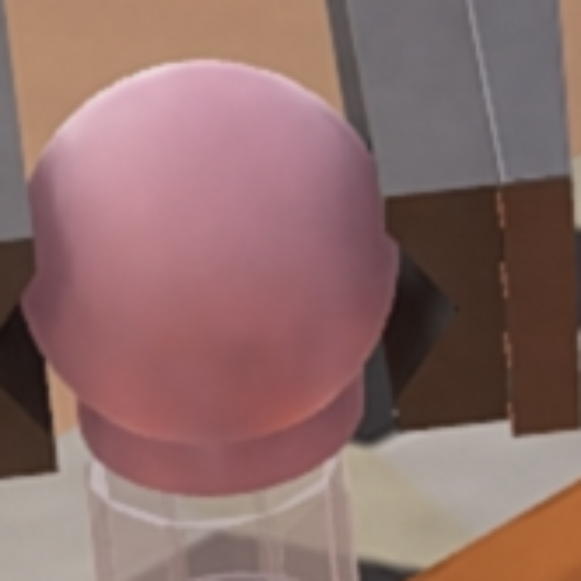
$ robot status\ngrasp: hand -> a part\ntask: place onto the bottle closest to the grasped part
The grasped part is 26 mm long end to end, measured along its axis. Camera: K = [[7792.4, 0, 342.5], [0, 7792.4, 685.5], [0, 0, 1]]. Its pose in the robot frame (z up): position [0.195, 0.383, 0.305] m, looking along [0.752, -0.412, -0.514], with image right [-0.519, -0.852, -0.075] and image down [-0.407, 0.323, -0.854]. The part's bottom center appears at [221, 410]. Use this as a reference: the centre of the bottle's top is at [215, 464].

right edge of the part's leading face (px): [364, 396]
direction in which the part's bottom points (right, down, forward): [0.07, 0.77, 0.63]
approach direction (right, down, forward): [0.08, 0.85, 0.51]
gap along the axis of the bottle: 4.0 mm
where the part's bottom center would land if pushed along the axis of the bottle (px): [226, 462]
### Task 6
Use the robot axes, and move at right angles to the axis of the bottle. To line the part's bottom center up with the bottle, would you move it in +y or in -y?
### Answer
+y
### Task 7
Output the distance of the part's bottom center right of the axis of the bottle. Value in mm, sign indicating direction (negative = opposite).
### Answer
+0.8
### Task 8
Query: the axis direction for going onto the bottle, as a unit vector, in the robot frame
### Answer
[0.00, 0.00, -1.00]
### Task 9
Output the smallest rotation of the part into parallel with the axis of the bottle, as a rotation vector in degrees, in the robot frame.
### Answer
[4, 7, 0]
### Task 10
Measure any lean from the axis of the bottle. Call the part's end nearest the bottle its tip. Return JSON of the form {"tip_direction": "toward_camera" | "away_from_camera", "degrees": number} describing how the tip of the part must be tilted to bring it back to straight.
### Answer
{"tip_direction": "toward_camera", "degrees": 8}
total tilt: 8°
